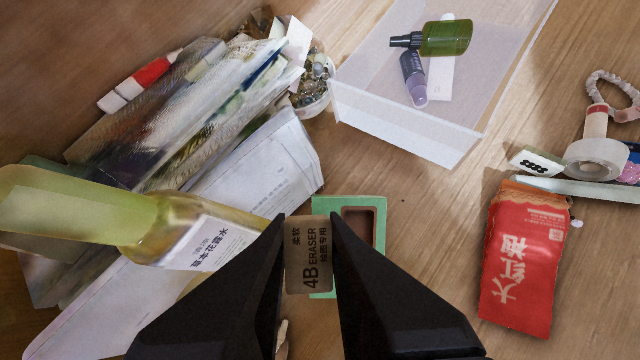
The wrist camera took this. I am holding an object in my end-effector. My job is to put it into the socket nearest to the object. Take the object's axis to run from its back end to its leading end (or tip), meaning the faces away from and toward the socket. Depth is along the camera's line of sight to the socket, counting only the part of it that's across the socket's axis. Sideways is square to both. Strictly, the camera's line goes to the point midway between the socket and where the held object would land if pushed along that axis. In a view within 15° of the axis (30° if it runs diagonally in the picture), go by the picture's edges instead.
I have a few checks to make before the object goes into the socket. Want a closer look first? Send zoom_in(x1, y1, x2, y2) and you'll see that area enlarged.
zoom_in(200, 140, 410, 350)
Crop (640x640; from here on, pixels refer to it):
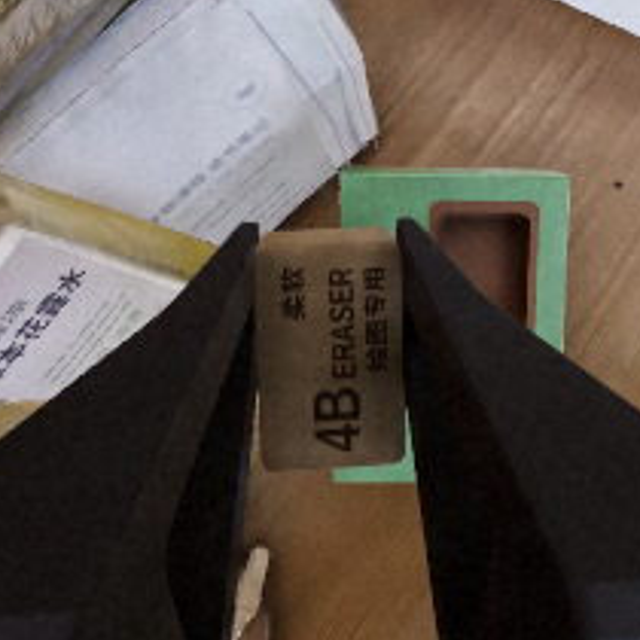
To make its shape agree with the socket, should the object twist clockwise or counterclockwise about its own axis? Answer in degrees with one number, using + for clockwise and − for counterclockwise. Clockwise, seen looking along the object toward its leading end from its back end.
+3
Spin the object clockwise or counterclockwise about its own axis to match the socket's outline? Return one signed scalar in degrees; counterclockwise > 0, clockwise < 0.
-3
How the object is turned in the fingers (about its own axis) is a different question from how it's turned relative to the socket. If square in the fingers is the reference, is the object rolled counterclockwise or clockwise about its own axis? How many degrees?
1° counterclockwise
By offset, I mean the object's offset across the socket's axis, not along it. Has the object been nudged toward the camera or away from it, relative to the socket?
Toward it
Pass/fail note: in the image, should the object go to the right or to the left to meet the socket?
To the right
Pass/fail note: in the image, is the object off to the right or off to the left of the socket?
Off to the left
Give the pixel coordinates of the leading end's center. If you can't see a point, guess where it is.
(330, 329)
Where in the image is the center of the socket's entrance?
(481, 285)
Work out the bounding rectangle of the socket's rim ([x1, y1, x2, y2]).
[433, 213, 530, 356]
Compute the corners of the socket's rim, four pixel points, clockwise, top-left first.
(437, 213), (530, 214), (525, 356), (433, 356)
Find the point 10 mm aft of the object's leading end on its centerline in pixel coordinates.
(330, 350)
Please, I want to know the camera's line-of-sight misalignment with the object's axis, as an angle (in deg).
21
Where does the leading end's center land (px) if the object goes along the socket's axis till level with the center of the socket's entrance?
(331, 255)
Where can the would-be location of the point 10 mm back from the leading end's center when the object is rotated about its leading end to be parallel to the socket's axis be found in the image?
(329, 351)
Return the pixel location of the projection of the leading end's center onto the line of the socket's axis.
(545, 372)
